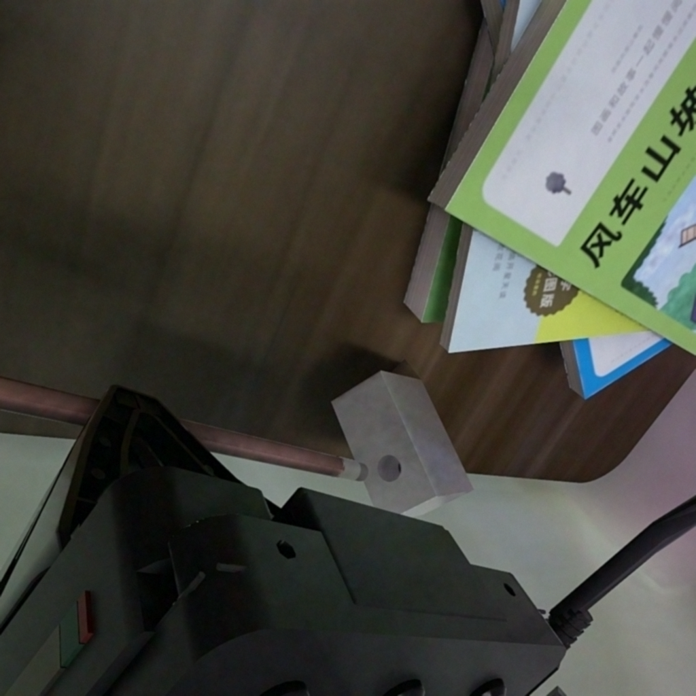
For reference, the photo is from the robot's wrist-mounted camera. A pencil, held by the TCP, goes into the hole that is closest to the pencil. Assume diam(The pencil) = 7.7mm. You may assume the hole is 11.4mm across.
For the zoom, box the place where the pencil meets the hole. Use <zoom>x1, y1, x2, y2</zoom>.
<zoom>290, 390, 440, 540</zoom>
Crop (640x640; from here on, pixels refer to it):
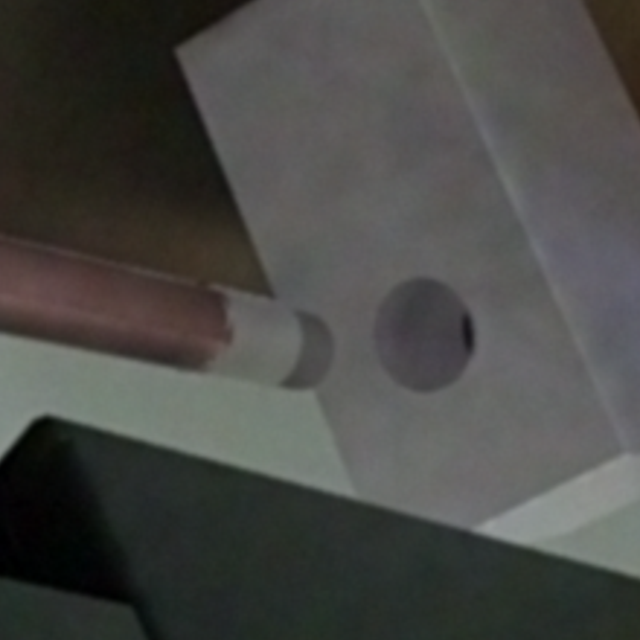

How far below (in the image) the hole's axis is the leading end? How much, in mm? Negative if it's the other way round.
1.0

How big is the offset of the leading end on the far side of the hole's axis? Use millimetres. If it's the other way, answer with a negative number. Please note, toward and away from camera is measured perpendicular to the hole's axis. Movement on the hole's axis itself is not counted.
-5.1

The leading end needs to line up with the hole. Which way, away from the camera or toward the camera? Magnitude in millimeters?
away, 5.1 mm

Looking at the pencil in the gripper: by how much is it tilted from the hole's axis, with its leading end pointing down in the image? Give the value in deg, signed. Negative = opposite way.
10

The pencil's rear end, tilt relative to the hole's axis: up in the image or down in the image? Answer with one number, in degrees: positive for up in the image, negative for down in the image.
10

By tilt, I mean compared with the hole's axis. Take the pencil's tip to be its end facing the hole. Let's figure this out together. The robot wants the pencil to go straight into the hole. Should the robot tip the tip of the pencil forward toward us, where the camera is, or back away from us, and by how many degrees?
Back away from us, 8 degrees.

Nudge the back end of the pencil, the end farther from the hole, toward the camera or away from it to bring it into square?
Toward the camera

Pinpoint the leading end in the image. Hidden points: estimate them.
[309, 353]

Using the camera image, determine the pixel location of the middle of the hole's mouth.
[423, 334]

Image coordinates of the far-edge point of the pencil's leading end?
[279, 356]

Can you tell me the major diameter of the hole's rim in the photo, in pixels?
116 px

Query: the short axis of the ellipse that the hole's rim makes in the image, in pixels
100 px

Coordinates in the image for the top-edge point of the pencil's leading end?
[311, 314]

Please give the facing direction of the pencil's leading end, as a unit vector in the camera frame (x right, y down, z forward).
[0.64, 0.29, 0.71]

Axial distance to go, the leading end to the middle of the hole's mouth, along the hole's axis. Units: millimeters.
31.6 mm

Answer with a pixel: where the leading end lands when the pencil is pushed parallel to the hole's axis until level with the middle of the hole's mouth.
[469, 341]

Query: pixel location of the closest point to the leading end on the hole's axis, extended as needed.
[260, 346]
